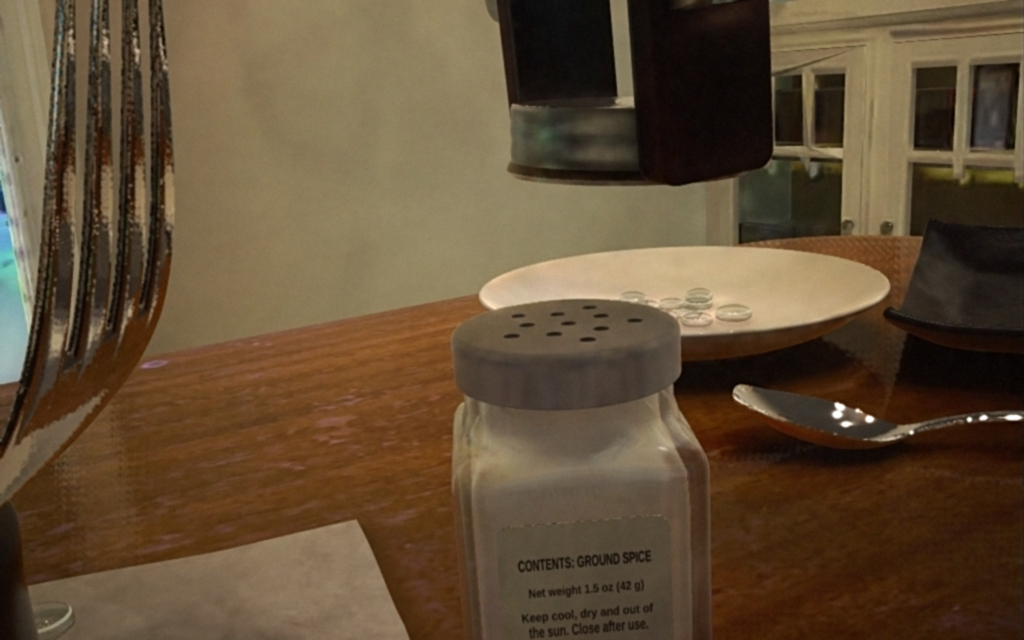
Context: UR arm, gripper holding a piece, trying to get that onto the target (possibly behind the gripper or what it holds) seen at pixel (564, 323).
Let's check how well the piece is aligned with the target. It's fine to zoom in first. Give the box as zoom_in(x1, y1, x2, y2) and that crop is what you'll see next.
zoom_in(290, 0, 880, 590)
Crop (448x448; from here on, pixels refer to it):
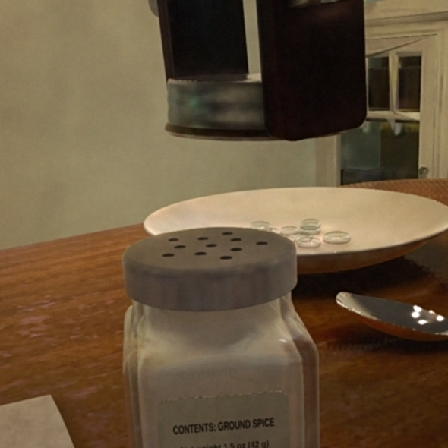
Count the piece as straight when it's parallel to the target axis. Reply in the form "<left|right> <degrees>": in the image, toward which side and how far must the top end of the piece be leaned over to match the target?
left 2
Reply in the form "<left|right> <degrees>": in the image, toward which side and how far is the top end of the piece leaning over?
right 2
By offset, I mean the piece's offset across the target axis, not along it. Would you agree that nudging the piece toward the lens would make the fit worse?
No
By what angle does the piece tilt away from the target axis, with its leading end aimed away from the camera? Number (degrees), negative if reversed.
0
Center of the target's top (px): [208, 245]
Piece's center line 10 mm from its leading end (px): [255, 87]
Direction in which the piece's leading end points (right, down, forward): [0.02, 0.97, 0.26]
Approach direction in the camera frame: [0.07, 0.97, 0.25]
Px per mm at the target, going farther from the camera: 1.1
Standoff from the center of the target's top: 24.7 mm
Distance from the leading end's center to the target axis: 18.2 mm
